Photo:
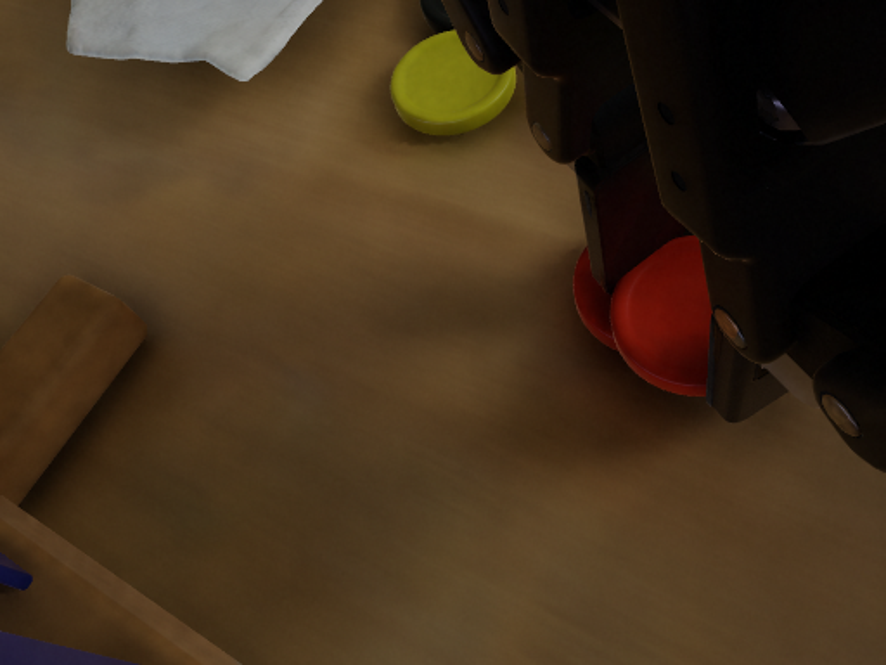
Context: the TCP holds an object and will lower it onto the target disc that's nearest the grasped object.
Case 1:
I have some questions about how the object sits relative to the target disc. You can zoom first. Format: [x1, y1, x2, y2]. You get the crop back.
[406, 120, 886, 600]
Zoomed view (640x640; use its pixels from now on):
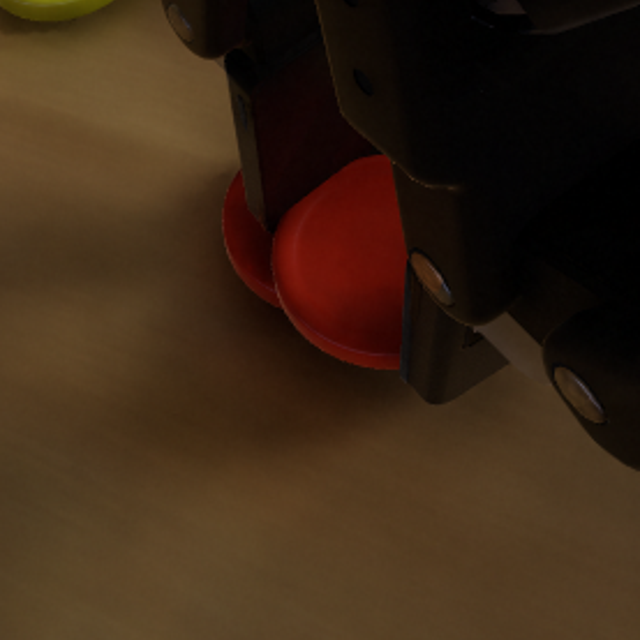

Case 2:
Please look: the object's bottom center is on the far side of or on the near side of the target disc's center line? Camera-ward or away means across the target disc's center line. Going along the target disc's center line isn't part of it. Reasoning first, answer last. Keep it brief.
Bottom at [388, 267], target disc at [327, 209]
Gap along the axis ≈ 3.1 mm
Pushed straight on, it lands at [387, 278]
Its miss has a component of 67.1 px to the near side
Scale that way ≈ 5.86 px/mm
Offset = 67.1 / 5.86 = 11.5 mm
Answer: near side

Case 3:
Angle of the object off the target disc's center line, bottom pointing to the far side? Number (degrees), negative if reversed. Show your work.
Bottom at [388, 267]
10 mm back along its center line: [388, 233]
If it were straight, that would be at [391, 231]
The difference has a component of 2.0 px to the near side
At about 6.43 px/mm, that's 2.0 / 6.43 = 0.3 mm
Its tail end leans asin(0.3 / 10) = 2° that way, so its bottom points to the far side
Answer: 2

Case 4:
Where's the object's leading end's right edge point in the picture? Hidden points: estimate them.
[509, 269]

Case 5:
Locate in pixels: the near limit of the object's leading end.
[385, 372]
